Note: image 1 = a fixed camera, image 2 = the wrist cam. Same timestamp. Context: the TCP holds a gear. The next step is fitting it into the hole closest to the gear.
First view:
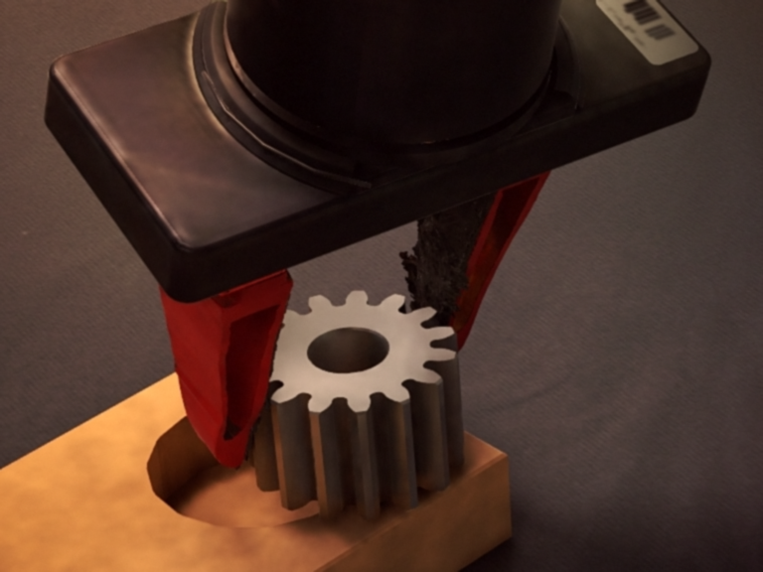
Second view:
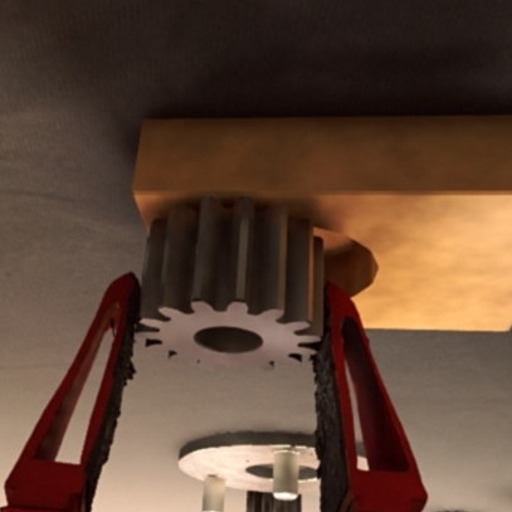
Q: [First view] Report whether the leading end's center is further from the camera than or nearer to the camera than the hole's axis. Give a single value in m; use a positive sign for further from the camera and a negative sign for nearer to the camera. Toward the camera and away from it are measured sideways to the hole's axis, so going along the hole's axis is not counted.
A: -0.0033

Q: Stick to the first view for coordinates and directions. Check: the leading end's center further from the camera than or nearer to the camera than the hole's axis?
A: nearer

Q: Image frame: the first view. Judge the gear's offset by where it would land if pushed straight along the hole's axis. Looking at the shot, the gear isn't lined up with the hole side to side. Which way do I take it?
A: Left

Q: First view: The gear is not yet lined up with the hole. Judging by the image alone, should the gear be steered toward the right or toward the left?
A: Toward the left

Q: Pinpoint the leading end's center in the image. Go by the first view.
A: [358, 456]

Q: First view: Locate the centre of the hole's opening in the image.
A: [258, 459]

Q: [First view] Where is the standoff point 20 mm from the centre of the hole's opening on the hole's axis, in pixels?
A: [249, 375]

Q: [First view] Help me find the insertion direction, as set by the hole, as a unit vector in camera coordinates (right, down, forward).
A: [0.06, 0.84, 0.54]

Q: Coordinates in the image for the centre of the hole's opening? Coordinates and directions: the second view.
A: [291, 270]

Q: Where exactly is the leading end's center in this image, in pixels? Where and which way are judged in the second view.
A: [235, 243]

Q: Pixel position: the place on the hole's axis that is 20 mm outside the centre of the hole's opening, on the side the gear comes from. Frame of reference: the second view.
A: [288, 342]

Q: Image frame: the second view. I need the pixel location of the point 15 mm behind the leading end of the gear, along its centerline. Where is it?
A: [231, 299]

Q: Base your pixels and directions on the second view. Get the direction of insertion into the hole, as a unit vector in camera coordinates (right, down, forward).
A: [0.07, -0.89, 0.45]

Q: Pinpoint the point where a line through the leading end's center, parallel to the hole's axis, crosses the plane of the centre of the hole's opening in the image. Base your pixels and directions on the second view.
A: [235, 241]

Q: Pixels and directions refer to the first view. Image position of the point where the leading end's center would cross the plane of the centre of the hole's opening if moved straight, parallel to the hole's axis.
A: [358, 459]
